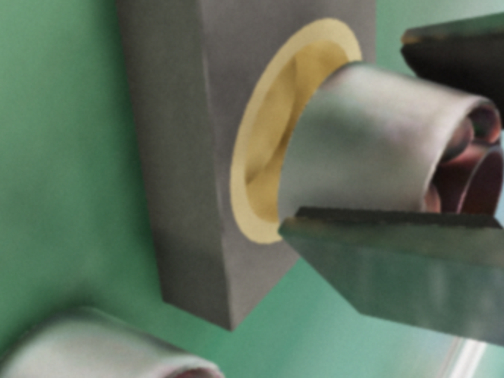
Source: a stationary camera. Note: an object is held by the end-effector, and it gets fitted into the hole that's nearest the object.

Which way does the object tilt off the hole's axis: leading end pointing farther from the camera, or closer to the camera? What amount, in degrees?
0°

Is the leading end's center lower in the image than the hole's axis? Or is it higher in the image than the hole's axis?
lower

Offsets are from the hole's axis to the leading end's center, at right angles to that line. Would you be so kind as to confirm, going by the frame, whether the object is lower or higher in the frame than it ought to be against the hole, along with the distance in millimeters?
Lower, 2.8 mm

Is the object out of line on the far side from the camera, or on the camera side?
On the camera side, 9.6 mm.

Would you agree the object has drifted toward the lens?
Yes

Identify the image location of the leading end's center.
(333, 155)

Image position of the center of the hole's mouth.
(302, 131)

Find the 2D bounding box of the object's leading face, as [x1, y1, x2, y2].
[275, 60, 382, 249]

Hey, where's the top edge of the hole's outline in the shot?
(336, 42)

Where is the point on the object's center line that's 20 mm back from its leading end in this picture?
(410, 181)

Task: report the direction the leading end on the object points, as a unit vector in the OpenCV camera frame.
[-0.90, -0.26, 0.35]

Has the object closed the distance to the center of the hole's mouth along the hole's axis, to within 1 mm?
no

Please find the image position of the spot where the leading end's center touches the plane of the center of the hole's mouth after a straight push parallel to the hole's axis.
(280, 136)

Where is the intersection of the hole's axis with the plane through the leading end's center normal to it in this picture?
(353, 149)

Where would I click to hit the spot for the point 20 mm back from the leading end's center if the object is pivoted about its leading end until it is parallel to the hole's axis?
(410, 182)
